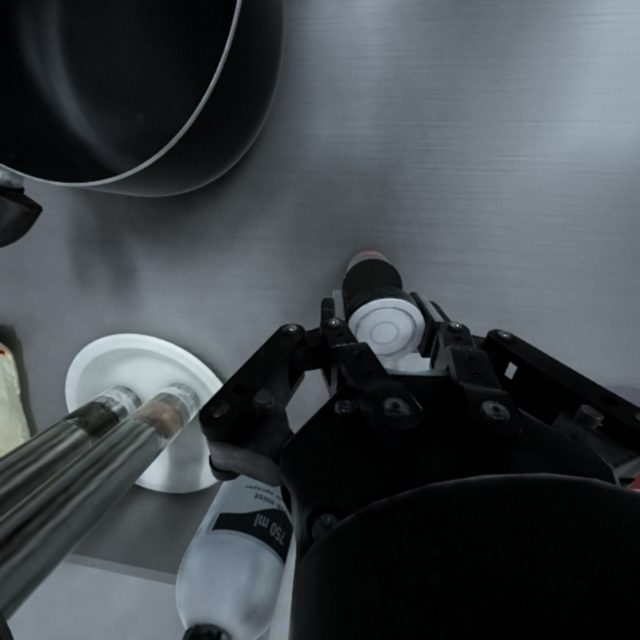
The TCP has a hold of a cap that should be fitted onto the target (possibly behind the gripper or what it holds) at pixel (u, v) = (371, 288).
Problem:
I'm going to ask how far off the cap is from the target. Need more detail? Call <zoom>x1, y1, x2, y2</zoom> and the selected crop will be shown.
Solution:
<zoom>310, 200, 480, 370</zoom>
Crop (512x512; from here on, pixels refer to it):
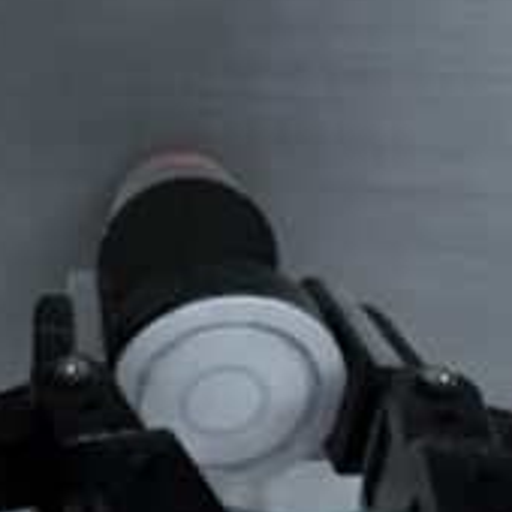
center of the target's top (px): (186, 267)
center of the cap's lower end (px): (211, 359)
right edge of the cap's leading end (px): (324, 356)
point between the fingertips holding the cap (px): (194, 315)
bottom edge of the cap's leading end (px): (199, 445)
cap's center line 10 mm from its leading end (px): (221, 392)
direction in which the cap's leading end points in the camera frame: [0.01, -0.57, 0.82]
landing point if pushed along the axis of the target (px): (199, 305)

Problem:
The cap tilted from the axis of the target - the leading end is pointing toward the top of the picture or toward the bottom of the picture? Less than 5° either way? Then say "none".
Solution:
up

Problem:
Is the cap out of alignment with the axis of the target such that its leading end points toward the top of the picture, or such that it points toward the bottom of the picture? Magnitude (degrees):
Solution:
17° up

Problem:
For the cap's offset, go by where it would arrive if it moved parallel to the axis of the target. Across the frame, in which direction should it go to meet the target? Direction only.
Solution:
left

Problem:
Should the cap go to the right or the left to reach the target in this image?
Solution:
The left

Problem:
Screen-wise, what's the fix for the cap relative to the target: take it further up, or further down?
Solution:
Take it further up on the screen.

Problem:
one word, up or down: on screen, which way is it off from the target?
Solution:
down
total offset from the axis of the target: 9.1 mm
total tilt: 18°
